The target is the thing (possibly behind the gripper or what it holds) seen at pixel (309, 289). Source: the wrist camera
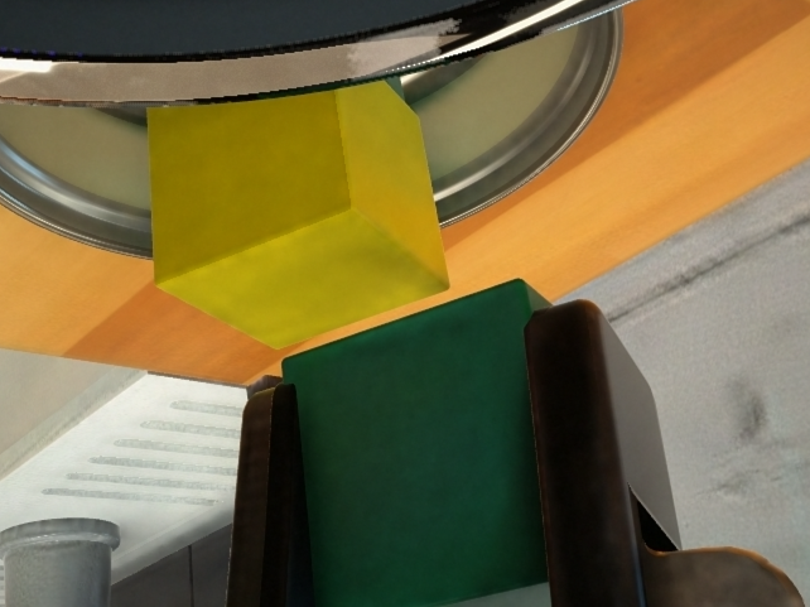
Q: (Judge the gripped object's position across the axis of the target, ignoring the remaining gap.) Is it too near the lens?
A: Yes
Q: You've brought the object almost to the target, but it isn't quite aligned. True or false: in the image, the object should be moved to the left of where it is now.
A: True
